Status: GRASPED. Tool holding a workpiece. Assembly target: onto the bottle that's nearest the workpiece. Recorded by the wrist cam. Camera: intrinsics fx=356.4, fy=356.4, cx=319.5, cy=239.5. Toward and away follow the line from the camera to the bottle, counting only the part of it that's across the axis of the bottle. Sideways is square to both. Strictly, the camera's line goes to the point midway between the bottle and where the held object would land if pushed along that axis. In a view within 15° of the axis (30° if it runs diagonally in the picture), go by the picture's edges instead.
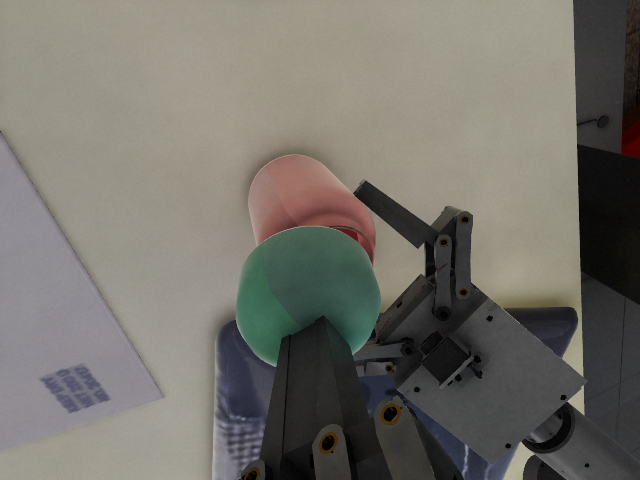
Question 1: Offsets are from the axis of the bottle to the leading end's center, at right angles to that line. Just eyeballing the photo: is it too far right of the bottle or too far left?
It's too far left.

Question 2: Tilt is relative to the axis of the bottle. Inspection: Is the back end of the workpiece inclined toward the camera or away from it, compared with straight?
The back end is inclined 2.0° away from the camera.

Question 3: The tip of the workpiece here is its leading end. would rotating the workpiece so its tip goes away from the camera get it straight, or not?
yes

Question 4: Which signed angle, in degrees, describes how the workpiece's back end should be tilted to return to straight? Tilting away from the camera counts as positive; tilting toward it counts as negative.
-2.0°

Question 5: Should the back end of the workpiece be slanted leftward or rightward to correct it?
It should be slanted rightward.

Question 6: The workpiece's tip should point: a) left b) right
a
